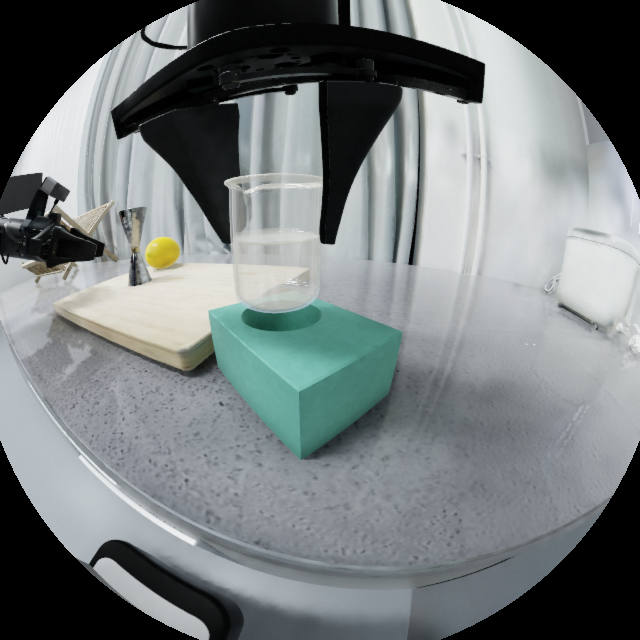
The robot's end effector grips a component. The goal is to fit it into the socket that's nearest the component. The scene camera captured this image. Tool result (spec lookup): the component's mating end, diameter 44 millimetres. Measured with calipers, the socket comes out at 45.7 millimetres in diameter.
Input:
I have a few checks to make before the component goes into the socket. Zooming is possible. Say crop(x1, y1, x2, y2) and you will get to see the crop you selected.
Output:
crop(160, 140, 390, 370)
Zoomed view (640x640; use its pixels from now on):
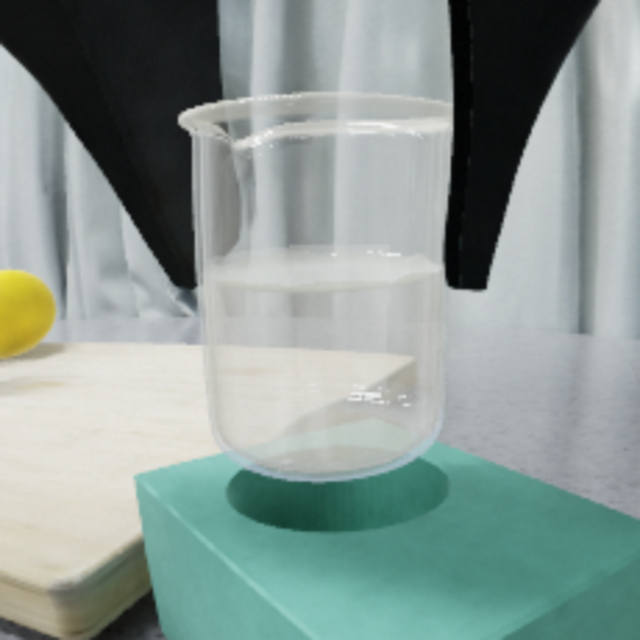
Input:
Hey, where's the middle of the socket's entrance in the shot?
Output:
(337, 482)
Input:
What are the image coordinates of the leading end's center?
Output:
(328, 440)
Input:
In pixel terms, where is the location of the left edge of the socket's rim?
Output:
(226, 486)
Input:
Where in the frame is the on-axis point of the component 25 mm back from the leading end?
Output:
(324, 310)
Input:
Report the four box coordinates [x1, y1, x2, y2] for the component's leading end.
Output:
[223, 404, 432, 488]
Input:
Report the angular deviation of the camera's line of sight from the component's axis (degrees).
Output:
67
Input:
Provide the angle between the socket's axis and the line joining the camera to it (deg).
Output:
68
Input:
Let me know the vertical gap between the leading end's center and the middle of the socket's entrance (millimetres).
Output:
10.6
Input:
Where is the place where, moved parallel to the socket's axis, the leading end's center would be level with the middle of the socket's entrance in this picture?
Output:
(329, 491)
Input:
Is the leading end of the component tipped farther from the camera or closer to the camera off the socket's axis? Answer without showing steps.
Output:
Farther
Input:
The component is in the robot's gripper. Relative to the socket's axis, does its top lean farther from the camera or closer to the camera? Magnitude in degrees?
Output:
5 deg closer
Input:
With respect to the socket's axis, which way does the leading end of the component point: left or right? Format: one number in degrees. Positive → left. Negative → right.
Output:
-1
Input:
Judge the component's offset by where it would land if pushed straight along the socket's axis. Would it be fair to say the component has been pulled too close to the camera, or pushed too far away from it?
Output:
pulled
